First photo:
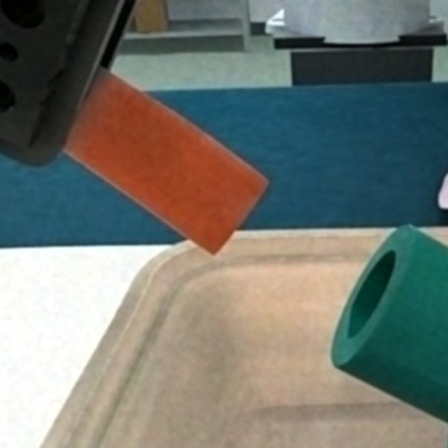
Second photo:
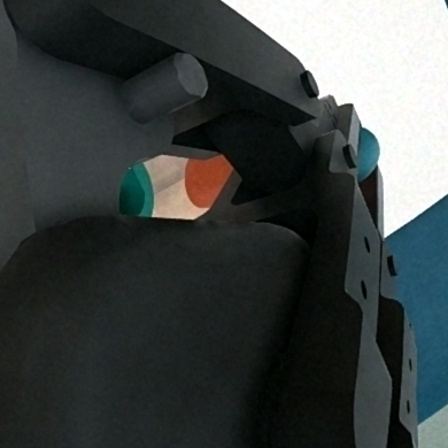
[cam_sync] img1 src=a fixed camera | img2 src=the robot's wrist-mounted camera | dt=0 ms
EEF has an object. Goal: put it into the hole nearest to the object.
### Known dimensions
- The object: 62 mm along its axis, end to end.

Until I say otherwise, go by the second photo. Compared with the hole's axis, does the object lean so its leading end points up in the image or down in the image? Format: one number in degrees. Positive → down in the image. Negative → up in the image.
-5
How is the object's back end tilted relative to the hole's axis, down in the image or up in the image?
Down
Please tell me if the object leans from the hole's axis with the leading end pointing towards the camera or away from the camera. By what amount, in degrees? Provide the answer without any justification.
5° away
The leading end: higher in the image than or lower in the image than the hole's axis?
Lower
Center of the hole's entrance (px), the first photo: (369, 294)
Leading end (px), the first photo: (242, 219)
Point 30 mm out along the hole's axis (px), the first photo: (244, 227)
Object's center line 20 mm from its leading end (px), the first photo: (158, 161)
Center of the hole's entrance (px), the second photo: (128, 190)
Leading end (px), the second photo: (199, 180)
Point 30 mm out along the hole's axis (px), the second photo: (195, 176)
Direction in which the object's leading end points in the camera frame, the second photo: [-0.84, 0.11, 0.54]
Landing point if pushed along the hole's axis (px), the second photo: (128, 195)
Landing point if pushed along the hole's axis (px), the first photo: (371, 287)
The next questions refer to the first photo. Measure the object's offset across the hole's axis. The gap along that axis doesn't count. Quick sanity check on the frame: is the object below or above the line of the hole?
Above
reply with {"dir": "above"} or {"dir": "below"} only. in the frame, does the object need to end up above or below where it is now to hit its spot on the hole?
{"dir": "below"}
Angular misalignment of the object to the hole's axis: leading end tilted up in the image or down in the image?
Down
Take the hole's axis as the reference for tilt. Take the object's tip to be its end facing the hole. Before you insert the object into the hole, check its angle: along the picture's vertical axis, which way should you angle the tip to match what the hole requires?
Up
